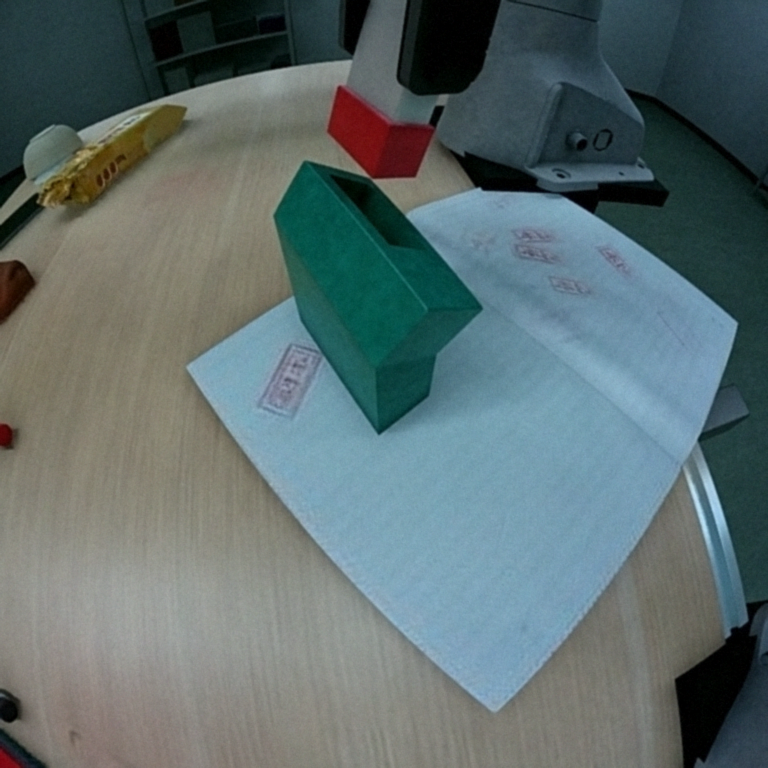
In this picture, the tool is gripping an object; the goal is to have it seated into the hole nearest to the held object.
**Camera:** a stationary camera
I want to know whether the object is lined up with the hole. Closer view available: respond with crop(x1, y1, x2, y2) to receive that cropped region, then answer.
crop(220, 40, 480, 300)
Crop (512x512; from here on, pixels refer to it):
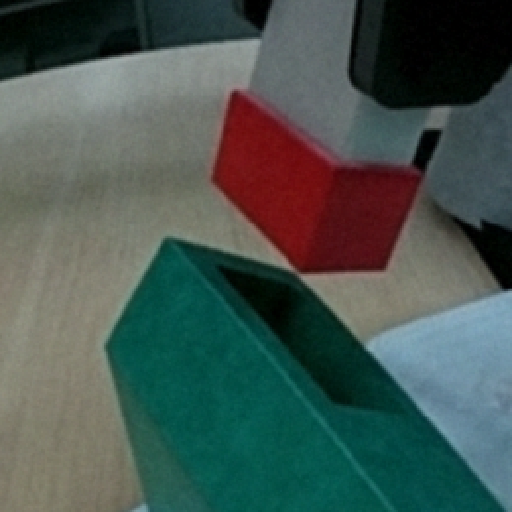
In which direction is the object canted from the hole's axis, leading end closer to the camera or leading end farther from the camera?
Farther
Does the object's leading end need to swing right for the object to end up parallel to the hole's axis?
No
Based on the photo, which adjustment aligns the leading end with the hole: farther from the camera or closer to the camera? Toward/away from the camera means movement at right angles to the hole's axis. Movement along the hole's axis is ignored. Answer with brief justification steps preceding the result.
Leading end at (293, 222), hole at (310, 336)
Gap along the axis ≈ 14.8 mm
Pushed straight in, it lands at (251, 283)
Its miss has a component of 12.5 px farther from the camera
Scale that way ≈ 1.6 px/mm
Offset = 12.5 / 1.6 = 7.8 mm
=> Closer
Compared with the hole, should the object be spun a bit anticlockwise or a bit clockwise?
anticlockwise
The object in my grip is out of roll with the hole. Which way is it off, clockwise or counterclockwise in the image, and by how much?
Clockwise, by 5°.
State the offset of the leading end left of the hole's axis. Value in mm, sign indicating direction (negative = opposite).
15.0
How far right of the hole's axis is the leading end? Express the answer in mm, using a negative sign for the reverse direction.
-15.0
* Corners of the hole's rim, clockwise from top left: (213, 263), (292, 285), (410, 415), (333, 403)
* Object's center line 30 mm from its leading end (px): (339, 78)
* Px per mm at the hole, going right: 5.3
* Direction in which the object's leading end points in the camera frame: [-0.27, 0.50, 0.82]
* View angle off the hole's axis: 72°
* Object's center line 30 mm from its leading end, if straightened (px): (387, 96)
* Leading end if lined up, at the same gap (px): (356, 275)
